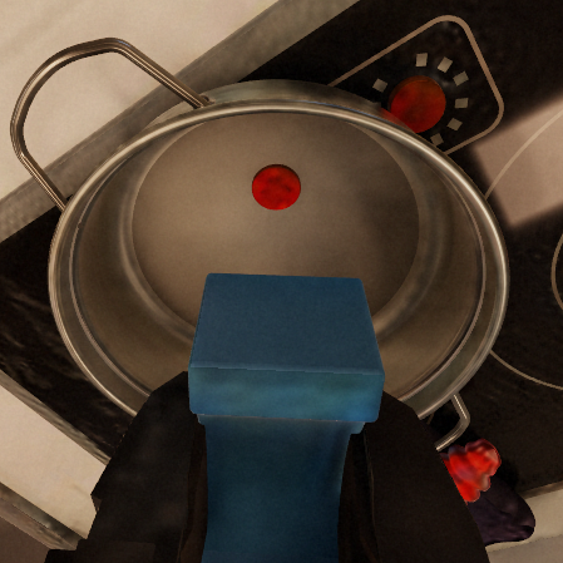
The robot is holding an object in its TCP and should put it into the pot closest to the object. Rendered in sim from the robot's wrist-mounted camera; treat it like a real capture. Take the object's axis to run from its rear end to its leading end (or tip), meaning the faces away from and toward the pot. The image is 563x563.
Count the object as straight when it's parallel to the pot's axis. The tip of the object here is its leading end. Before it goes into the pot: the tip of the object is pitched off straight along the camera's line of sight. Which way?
Away from the lens

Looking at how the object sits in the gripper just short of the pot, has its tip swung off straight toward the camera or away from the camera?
Its tip has swung 6.4° away from the camera.

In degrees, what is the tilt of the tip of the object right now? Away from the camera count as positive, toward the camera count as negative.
+6.4°

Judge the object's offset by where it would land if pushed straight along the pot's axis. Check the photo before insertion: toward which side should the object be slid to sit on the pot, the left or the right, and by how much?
The left, 1.3 mm

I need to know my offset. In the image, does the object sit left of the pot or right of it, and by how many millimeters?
Right of it, 1.3 mm

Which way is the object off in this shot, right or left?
It's off to the right.

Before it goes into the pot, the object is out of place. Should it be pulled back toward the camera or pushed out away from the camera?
Pulled back

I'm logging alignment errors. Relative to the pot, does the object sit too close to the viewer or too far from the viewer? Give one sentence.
It sits too far from the viewer.

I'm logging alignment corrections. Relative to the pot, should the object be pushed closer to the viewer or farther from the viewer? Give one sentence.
It should be pushed closer to the viewer.
